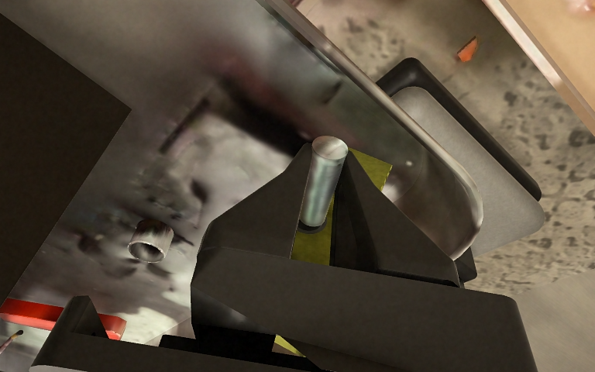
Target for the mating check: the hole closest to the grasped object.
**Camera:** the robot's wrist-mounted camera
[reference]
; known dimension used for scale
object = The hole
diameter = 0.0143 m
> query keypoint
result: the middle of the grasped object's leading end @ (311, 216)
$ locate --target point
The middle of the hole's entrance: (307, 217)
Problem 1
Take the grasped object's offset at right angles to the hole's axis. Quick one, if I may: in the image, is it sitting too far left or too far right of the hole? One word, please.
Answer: right

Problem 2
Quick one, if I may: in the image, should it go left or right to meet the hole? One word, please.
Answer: left

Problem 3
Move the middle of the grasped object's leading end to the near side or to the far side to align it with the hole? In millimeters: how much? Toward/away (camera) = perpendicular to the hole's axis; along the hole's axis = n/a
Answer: Far side, 0.5 mm

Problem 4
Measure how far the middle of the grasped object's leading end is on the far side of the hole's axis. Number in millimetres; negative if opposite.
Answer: -0.5

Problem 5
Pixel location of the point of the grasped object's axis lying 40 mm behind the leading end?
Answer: (329, 148)

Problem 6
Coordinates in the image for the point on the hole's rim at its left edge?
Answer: (292, 214)

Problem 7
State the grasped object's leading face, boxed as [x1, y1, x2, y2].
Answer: [298, 206, 324, 227]

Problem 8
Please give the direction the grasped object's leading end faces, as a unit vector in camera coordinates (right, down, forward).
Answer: [-0.15, 0.70, 0.70]

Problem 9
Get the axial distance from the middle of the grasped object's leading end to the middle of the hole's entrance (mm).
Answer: 2.0 mm

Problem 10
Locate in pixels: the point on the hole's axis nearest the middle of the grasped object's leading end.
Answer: (308, 215)

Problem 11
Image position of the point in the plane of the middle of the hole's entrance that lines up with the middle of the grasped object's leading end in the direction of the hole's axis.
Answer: (310, 219)
